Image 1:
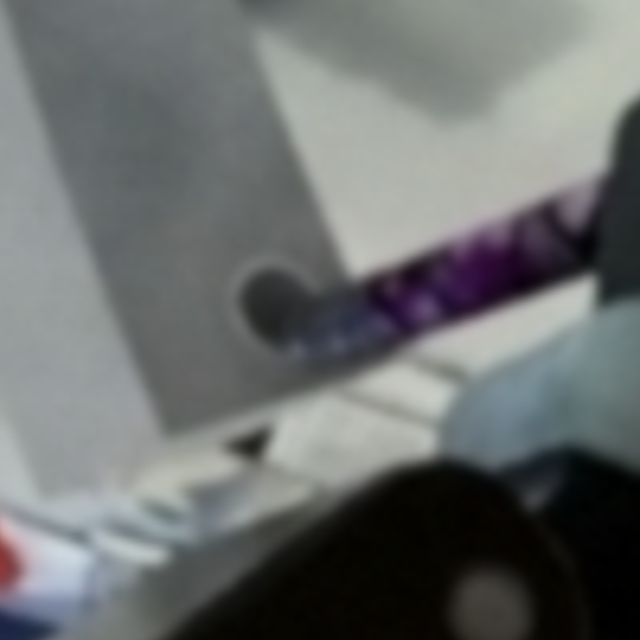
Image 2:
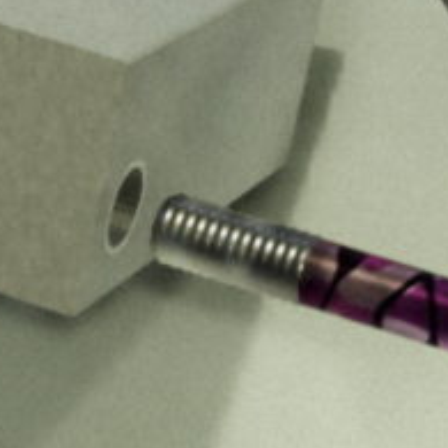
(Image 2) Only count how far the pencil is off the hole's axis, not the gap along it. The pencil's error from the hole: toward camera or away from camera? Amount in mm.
Toward camera, 5.0 mm.
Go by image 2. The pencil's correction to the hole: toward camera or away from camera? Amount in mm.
Away from camera, 5.0 mm.
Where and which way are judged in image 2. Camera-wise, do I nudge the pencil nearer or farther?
farther
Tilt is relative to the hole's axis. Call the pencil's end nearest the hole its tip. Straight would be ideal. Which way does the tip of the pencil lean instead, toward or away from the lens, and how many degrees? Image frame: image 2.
Away from the lens, 5°
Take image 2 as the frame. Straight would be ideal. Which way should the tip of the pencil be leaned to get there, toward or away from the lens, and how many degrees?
Toward the lens, 5°
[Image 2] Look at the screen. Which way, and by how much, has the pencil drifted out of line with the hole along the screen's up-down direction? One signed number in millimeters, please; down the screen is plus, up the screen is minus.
+0.7 mm
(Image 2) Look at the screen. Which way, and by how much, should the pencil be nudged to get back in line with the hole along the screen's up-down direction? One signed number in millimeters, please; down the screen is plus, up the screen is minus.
-0.7 mm
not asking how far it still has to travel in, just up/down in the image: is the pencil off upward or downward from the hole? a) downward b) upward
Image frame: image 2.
a
